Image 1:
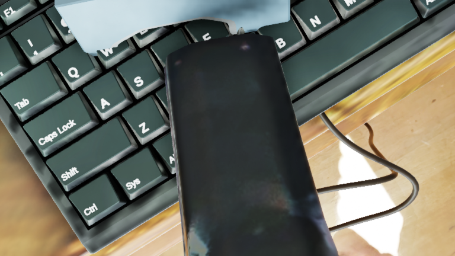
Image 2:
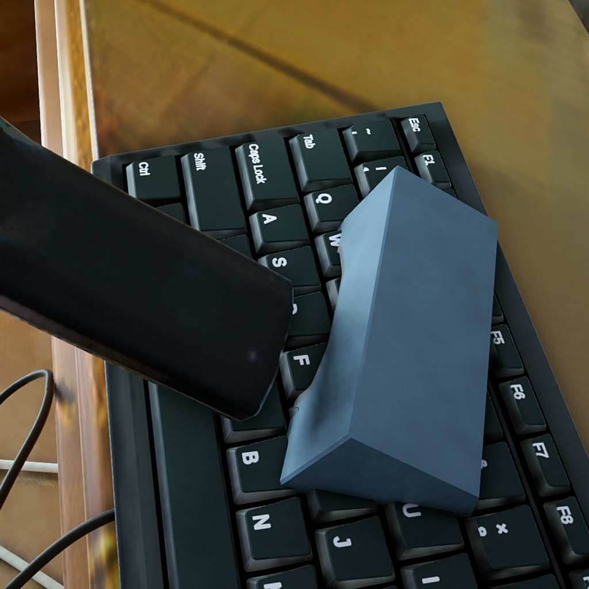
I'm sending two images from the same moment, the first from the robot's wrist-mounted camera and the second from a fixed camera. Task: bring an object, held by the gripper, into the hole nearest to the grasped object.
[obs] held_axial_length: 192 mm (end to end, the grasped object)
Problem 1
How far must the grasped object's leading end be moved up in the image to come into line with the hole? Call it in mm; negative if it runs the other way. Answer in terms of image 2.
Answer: +14.0

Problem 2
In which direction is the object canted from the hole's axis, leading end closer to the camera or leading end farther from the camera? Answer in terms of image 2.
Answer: Farther

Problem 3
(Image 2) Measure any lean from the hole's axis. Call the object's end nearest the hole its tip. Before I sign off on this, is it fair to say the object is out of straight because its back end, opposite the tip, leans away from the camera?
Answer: No

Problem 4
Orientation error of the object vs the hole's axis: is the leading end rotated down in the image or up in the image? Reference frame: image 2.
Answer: Down

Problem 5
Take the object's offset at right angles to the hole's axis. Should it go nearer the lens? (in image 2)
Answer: No

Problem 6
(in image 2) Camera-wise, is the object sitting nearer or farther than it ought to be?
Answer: nearer
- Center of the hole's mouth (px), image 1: [170, 38]
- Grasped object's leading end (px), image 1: [216, 45]
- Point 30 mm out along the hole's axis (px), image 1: [176, 91]
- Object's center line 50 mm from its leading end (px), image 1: [232, 141]
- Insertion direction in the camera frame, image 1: [-0.15, -0.86, 0.48]
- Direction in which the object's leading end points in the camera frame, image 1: [-0.14, -0.83, 0.54]
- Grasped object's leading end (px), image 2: [278, 346]
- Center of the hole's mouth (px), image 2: [321, 315]
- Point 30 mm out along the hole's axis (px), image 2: [236, 271]
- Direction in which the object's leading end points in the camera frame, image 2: [0.82, 0.47, 0.33]
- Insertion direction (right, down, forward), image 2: [0.85, 0.44, 0.28]
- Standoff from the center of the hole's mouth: 12.6 mm
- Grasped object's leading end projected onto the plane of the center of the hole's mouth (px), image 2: [316, 365]
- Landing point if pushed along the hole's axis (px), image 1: [213, 24]
